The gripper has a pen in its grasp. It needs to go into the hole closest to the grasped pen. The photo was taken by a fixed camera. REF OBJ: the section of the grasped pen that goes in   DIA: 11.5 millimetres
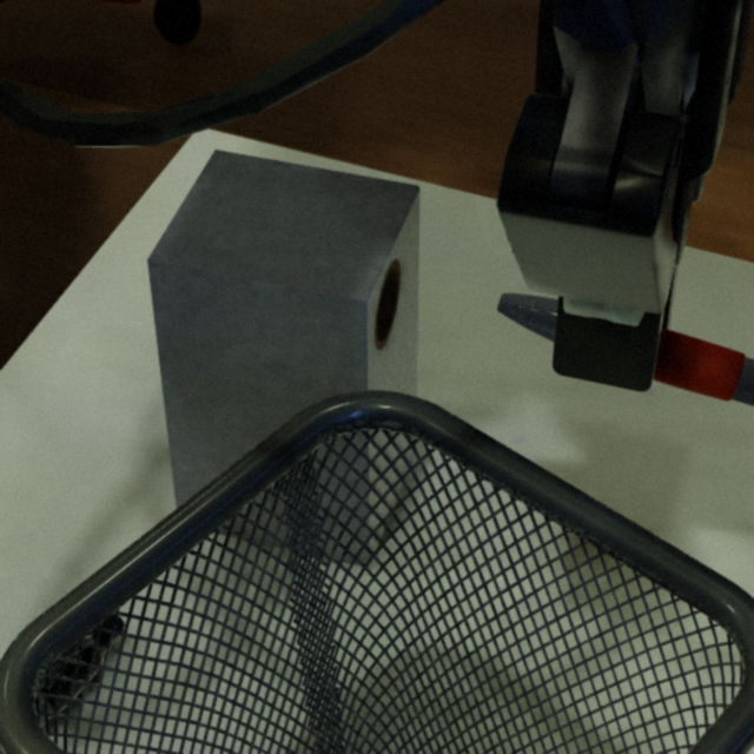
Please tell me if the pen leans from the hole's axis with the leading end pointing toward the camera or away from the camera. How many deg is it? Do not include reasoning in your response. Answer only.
Toward, 6 degrees
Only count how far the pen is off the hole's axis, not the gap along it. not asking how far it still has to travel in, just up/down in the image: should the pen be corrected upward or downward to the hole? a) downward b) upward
a
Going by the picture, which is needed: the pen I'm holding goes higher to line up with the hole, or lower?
lower
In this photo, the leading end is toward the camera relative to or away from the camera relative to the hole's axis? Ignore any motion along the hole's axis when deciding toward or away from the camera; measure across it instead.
Away
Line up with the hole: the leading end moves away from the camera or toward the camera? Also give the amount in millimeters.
Toward, 3.7 mm
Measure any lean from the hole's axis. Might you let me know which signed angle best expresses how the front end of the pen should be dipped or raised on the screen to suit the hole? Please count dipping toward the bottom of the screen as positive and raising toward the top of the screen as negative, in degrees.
+7°
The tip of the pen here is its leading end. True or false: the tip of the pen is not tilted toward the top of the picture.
False
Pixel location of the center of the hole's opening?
[387, 304]
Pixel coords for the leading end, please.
[499, 301]
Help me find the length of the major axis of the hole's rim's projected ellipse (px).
76 px
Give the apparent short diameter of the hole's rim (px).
16 px
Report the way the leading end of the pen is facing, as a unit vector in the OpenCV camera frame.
[-0.95, -0.31, 0.11]
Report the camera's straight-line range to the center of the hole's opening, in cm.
40.3 cm
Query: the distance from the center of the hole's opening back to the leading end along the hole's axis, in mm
23.8 mm
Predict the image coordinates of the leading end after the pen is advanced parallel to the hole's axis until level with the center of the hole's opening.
[395, 281]
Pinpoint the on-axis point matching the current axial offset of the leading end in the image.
[492, 325]
